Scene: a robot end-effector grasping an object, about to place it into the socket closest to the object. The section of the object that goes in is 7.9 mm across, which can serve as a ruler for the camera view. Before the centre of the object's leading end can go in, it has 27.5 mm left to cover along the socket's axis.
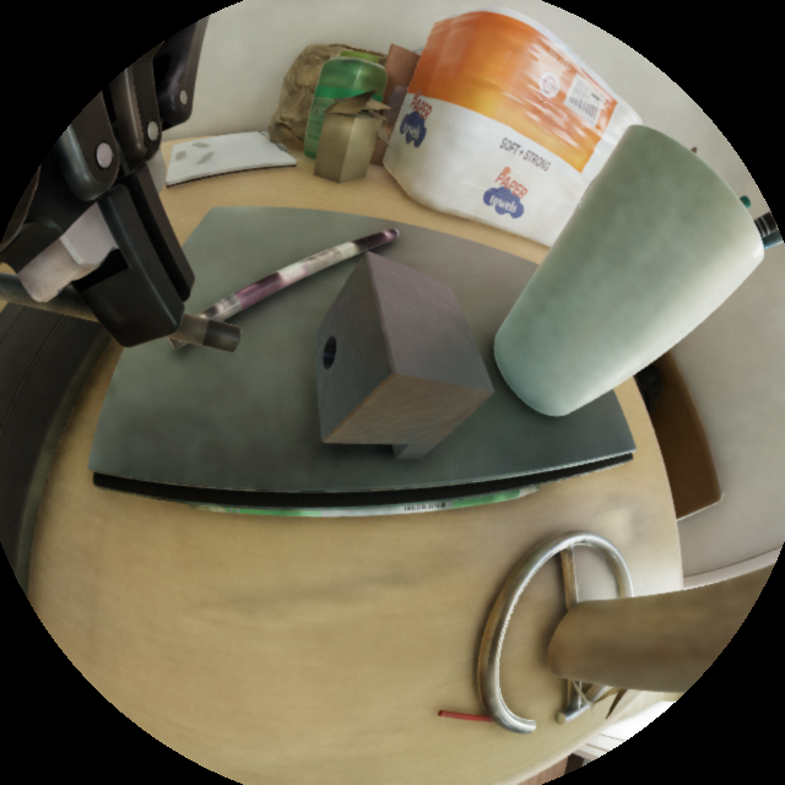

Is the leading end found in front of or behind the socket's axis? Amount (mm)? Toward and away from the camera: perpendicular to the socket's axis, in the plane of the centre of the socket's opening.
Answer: 5 mm behind

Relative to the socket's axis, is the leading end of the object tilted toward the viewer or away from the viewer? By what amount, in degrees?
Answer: 6° away

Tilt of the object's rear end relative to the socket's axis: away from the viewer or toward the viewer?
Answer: toward

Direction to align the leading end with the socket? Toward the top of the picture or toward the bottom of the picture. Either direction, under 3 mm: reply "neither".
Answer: neither

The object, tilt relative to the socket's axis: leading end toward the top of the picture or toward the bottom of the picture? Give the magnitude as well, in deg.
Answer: 5° down

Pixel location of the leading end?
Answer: (238, 340)

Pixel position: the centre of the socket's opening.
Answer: (329, 352)

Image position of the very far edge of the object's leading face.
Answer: (236, 339)

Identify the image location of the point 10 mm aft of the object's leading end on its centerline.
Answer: (206, 332)

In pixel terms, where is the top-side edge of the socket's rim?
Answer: (332, 335)

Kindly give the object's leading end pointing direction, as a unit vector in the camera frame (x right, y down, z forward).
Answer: [0.75, 0.17, 0.64]

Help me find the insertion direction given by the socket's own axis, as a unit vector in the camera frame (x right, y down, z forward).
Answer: [0.82, 0.11, 0.56]

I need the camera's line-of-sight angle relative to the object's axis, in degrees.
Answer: 82

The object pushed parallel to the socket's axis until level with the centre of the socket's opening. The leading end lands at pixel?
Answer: (323, 354)

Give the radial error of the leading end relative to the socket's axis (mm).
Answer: 5
